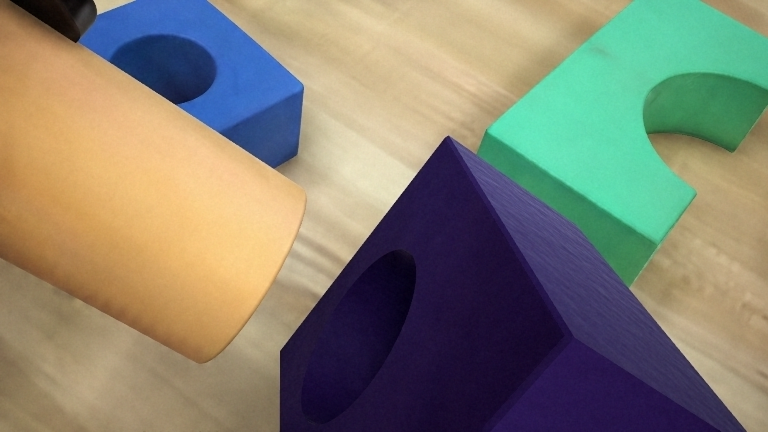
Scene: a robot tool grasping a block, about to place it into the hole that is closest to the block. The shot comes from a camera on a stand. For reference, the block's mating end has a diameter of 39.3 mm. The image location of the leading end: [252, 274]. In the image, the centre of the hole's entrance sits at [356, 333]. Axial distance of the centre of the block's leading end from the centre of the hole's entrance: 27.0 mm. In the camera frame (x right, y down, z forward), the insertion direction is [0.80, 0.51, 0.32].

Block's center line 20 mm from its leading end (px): [160, 221]
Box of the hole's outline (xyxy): [301, 249, 416, 424]
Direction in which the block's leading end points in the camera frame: [0.80, 0.52, 0.31]
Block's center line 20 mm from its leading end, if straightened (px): [160, 222]
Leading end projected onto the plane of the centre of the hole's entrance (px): [364, 339]
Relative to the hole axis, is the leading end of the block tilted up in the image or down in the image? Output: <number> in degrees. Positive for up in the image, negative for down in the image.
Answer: 0
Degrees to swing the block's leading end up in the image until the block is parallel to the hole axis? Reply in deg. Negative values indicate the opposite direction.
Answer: 0
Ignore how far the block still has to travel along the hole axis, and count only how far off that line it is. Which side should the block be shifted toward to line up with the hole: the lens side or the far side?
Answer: the far side
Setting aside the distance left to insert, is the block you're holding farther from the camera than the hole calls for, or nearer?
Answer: Nearer
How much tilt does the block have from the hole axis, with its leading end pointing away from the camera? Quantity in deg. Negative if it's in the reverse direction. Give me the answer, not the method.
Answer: -1
